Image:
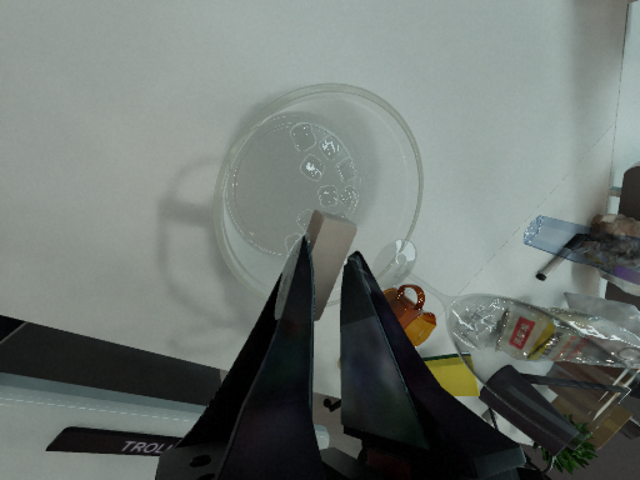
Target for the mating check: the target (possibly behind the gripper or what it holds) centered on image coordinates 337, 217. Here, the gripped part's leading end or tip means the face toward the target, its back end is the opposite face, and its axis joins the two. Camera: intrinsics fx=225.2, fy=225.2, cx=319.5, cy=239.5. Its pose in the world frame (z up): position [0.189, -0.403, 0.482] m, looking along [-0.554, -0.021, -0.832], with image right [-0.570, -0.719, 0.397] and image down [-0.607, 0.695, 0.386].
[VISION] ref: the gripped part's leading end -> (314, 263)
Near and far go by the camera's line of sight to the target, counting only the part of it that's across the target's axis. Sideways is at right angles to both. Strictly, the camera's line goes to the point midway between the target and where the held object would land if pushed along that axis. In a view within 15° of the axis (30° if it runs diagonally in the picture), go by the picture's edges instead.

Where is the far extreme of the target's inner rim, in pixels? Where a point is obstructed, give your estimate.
(387, 267)
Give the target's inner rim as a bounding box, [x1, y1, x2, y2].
[221, 91, 419, 305]
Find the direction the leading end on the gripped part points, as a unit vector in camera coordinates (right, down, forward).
[-0.34, -0.36, 0.87]
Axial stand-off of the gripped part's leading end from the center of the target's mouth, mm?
40.6 mm
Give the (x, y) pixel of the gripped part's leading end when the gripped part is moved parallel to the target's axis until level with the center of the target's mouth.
(290, 233)
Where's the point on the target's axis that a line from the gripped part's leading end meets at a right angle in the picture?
(372, 241)
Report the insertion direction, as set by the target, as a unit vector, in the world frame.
[0.00, 0.00, -1.00]
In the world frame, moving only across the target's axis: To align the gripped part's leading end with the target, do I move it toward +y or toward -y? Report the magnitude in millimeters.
29.9 mm -y
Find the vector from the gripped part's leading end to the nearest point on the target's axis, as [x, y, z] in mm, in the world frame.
[-16.1, -29.9, 0.0]
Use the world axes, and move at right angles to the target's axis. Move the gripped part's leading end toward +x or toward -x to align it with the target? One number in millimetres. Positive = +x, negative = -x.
-16.1
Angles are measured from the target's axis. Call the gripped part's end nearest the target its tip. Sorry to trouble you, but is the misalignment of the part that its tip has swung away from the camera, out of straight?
Yes
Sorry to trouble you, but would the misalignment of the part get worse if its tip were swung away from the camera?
Yes
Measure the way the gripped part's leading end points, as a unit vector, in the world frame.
[-0.07, -0.03, -1.00]
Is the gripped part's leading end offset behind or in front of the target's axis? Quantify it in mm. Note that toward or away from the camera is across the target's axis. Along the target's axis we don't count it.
18.9 mm in front
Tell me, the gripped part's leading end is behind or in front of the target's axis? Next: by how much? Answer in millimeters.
18.9 mm in front
